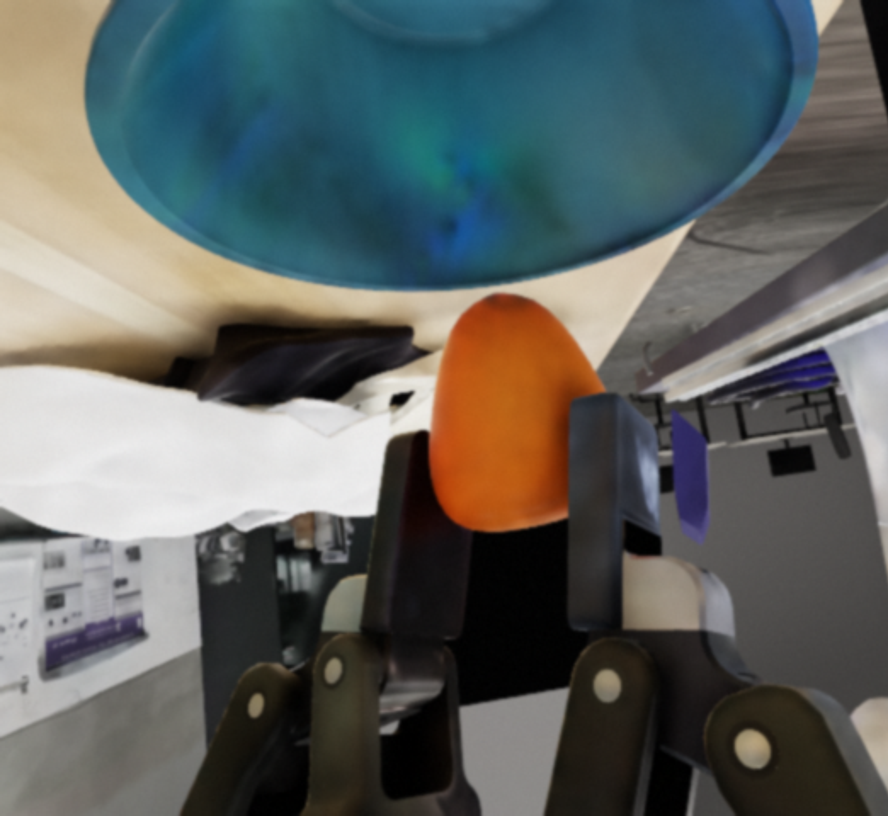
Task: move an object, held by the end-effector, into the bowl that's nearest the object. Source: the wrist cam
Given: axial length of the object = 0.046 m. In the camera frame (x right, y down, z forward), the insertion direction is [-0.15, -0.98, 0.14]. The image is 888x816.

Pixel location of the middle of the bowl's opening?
(477, 180)
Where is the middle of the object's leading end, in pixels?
(497, 292)
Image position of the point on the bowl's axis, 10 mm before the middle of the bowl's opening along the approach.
(485, 229)
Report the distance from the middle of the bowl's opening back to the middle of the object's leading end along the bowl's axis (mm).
19.7 mm
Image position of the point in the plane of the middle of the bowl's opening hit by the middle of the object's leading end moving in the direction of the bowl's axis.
(483, 200)
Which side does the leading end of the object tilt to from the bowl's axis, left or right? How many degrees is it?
Left, 1°
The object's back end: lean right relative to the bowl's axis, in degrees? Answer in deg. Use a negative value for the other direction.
+1
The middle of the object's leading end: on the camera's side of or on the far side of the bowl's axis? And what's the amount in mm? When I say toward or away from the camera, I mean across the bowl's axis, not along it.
Far side, 8.2 mm
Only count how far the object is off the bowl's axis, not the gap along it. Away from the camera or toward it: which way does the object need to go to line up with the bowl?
toward
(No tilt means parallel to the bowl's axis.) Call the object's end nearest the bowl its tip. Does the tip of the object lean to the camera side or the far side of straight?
It leans to the camera side, by 4°.
